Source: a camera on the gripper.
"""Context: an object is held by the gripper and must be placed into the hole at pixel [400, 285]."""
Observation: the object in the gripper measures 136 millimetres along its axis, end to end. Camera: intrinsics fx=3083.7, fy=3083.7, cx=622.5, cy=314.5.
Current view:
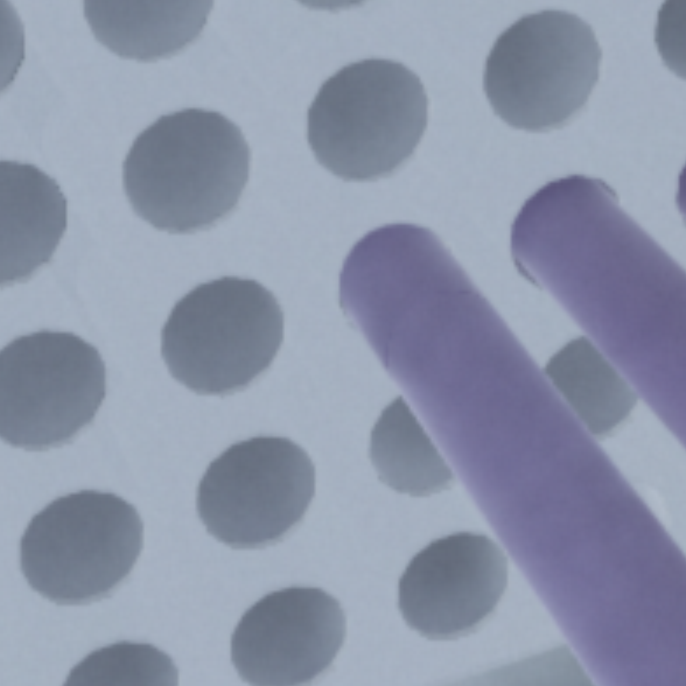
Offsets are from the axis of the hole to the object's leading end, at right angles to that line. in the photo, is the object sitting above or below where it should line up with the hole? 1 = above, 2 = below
1
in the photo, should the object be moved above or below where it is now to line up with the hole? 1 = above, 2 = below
2
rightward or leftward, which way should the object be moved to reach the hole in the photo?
rightward
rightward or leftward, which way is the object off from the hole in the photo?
leftward
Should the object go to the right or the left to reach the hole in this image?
The right
